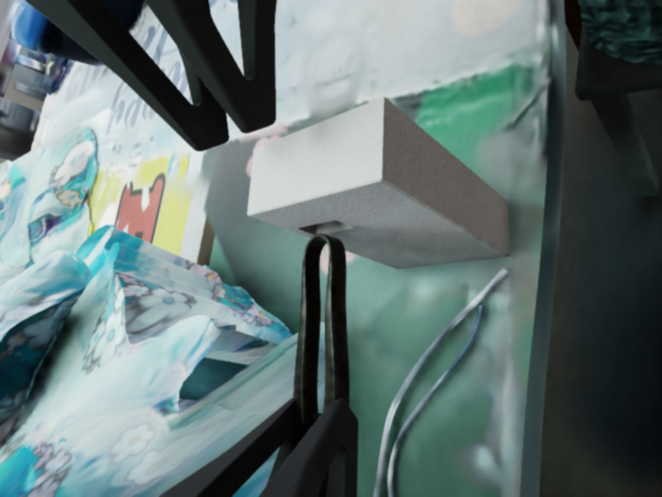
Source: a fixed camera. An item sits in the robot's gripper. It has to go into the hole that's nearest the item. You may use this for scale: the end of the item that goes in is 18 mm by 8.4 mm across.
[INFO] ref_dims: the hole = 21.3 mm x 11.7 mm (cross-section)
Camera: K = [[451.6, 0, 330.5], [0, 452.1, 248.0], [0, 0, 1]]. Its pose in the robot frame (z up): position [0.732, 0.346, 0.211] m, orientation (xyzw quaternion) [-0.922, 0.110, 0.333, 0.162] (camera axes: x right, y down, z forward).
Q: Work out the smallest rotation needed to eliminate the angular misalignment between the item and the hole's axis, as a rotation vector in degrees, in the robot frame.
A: [-3, 1, 0]
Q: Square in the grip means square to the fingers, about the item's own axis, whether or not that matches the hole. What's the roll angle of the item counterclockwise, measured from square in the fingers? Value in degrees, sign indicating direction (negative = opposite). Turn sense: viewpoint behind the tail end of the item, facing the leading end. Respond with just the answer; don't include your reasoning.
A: +11
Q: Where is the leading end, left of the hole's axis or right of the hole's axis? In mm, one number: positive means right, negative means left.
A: -0.1
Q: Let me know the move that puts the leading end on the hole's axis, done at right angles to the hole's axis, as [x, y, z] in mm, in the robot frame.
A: [0.2, 0.0, 0.1]
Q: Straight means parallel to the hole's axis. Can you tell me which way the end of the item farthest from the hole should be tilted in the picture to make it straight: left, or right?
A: Left
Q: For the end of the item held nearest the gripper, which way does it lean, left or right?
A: right
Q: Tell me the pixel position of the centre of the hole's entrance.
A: (325, 228)
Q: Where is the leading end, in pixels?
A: (324, 235)
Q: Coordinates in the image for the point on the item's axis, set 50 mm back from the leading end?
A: (321, 361)
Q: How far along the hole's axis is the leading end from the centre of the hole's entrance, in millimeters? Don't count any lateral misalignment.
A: 3.0 mm
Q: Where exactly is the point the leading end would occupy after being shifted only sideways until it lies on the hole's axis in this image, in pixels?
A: (324, 235)
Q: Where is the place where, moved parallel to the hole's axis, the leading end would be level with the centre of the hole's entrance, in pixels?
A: (325, 228)
